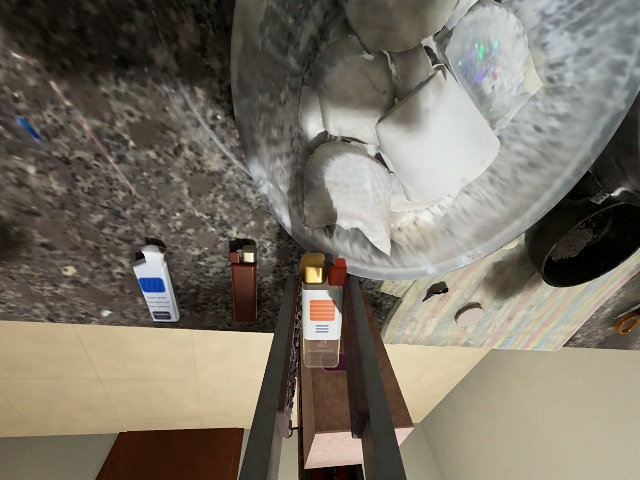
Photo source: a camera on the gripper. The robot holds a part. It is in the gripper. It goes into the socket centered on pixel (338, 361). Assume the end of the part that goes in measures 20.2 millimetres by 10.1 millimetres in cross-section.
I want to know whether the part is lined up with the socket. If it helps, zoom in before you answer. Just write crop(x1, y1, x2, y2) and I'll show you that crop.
crop(220, 220, 420, 420)
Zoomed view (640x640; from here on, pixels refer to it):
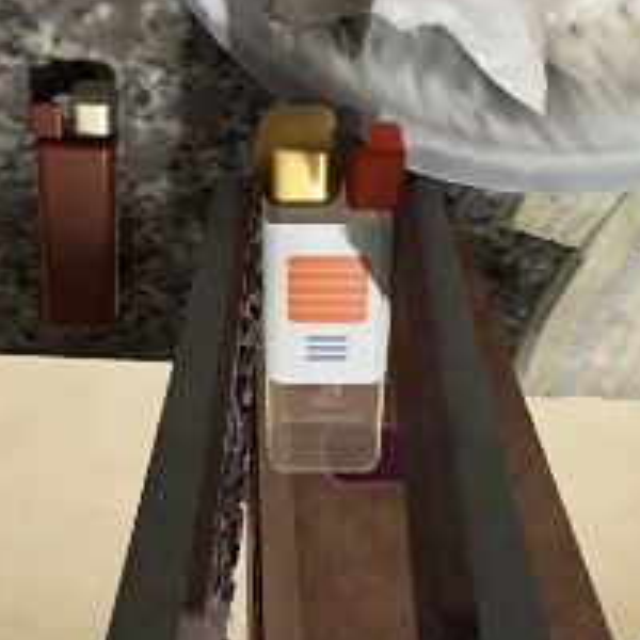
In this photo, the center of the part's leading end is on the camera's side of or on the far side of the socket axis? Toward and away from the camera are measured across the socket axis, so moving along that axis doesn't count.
Camera's side
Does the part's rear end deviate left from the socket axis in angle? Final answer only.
Yes
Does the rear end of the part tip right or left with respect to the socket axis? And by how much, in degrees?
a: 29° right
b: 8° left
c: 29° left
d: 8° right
b
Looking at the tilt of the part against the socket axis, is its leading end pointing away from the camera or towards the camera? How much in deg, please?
1° towards
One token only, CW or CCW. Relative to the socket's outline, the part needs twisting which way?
CCW
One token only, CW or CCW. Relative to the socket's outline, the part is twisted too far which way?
CW
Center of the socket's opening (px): (378, 453)
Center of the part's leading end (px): (323, 452)
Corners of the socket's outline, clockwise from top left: (324, 428), (422, 427), (434, 480), (330, 482)
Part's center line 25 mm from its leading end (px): (325, 358)
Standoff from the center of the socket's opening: 15.5 mm
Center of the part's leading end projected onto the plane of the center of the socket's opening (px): (311, 498)
